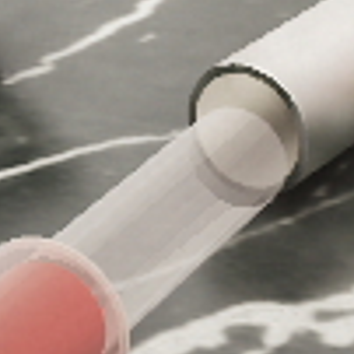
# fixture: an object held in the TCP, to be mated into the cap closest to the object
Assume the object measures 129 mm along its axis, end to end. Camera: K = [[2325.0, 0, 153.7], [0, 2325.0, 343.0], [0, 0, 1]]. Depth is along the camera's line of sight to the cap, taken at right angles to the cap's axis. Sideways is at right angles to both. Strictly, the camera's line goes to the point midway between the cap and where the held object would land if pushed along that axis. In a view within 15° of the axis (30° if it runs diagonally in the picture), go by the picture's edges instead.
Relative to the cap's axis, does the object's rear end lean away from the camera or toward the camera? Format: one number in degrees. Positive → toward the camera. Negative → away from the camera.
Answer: 6

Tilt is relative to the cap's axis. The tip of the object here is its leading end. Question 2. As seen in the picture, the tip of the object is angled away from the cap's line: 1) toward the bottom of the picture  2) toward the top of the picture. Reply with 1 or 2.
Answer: 2

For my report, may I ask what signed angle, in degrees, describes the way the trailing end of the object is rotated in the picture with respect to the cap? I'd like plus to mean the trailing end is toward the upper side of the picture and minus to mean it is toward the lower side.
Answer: -4°

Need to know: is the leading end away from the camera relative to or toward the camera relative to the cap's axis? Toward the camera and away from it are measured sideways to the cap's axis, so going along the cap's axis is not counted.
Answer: away

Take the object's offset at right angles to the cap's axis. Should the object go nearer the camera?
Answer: Yes

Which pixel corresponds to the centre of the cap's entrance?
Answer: (246, 131)

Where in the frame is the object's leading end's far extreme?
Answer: (201, 181)

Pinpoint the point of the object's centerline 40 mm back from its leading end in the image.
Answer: (32, 334)

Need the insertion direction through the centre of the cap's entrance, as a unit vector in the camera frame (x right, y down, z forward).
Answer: [0.57, -0.41, 0.71]

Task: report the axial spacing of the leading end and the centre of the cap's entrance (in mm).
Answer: 1.8 mm

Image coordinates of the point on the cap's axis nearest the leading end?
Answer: (236, 137)

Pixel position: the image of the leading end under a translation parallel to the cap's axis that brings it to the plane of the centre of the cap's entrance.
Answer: (248, 150)
